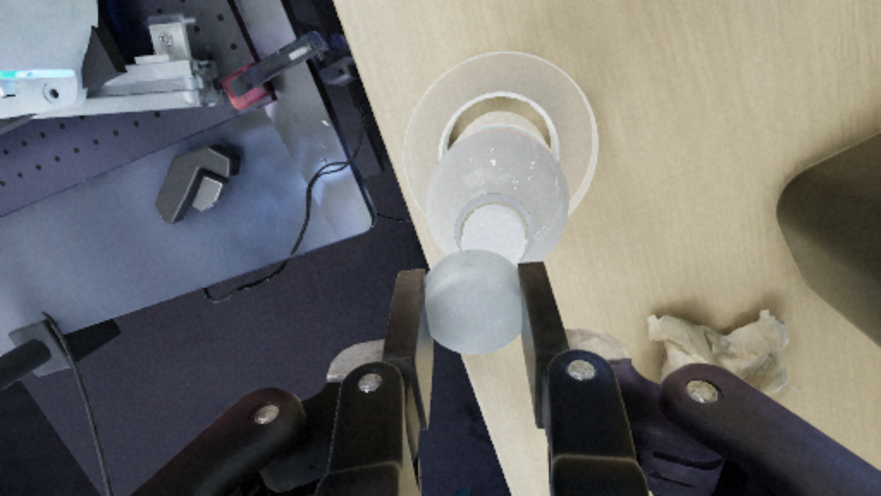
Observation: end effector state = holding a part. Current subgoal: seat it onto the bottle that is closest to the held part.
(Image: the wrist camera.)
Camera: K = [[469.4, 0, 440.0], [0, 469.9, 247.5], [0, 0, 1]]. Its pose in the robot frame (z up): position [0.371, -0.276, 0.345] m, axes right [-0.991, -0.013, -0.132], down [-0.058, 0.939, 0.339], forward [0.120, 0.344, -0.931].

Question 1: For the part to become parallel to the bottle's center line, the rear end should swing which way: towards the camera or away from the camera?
towards
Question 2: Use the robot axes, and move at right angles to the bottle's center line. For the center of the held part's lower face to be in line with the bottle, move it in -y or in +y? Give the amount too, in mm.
2.8 mm -y
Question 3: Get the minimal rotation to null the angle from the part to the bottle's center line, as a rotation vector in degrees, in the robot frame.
[11, 6, 0]
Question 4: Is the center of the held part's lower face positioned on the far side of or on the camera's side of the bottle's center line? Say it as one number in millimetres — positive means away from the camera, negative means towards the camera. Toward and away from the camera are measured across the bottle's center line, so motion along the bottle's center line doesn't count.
3.1
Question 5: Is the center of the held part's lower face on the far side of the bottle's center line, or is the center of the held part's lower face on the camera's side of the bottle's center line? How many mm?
3.1 mm to the far side
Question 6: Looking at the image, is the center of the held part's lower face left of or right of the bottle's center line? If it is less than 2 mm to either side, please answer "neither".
left
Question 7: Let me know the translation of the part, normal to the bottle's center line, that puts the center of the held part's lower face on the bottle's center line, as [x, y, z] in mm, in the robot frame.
[-4.3, -2.8, 0.0]
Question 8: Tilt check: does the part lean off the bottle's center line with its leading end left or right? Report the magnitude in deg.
6 deg left
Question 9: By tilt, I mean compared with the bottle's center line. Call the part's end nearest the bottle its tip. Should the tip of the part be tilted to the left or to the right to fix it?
The tip should be tilted to the right.
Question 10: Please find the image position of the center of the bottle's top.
(493, 242)
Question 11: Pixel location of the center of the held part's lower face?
(473, 291)
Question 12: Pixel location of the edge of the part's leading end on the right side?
(523, 295)
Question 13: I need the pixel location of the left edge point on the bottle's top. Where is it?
(460, 238)
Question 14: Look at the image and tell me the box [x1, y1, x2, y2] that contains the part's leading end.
[423, 248, 524, 330]
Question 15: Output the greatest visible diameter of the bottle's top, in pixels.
65
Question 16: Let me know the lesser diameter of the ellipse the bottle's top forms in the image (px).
61
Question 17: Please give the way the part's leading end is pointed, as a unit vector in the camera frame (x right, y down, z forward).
[0.04, -0.51, 0.86]
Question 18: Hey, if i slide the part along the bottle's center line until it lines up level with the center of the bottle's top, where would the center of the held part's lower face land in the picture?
(480, 249)
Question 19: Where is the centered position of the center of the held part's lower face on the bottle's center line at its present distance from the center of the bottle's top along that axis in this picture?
(489, 283)
